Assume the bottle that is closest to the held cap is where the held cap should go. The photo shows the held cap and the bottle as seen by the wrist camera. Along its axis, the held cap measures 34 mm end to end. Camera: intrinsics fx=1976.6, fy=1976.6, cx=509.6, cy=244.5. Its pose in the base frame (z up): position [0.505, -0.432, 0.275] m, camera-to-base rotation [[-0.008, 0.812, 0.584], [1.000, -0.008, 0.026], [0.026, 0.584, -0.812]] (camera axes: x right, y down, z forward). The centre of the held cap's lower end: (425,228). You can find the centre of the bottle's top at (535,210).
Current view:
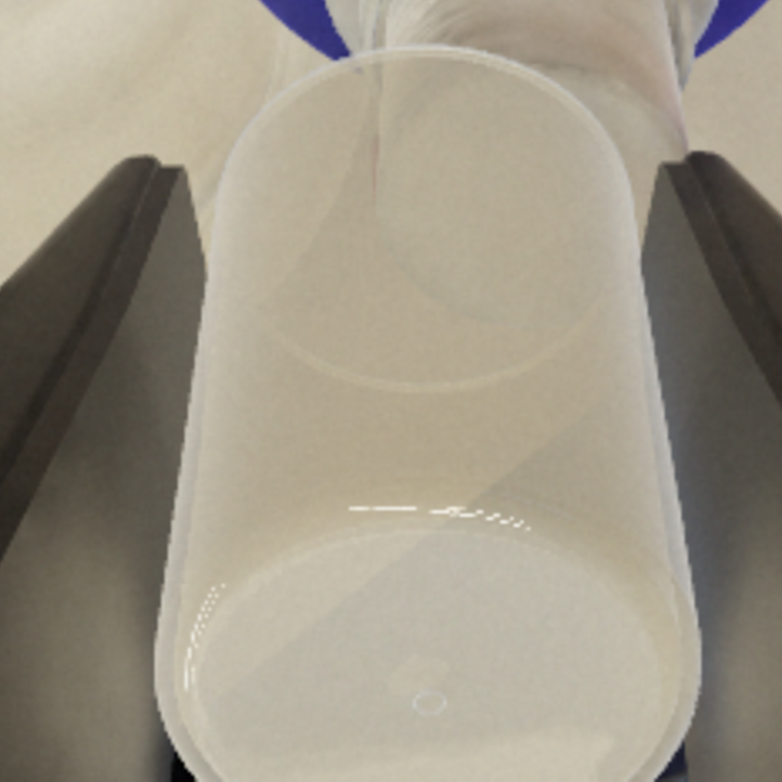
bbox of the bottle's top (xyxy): [376, 73, 693, 335]
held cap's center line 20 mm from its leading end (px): (427,474)
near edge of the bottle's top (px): (535,70)
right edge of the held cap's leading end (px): (633,221)
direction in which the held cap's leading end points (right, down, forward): [-0.04, -0.56, 0.83]
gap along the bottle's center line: 1.6 mm
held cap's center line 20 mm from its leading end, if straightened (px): (421,484)
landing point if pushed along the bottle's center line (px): (425,210)
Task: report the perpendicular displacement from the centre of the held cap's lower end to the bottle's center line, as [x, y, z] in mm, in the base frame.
[0.1, 5.9, 0.0]
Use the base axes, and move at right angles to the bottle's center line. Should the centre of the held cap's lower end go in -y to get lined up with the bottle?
no
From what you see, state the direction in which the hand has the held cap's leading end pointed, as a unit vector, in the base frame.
[0.03, -0.01, -1.00]
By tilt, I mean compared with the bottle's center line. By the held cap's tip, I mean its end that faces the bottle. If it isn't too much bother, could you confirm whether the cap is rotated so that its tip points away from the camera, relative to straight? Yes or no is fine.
Yes
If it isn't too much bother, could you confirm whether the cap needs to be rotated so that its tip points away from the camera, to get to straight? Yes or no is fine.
No
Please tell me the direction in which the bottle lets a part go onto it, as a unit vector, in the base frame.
[0.00, 0.00, -1.00]
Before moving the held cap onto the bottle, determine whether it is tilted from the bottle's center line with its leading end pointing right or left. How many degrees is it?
1° left
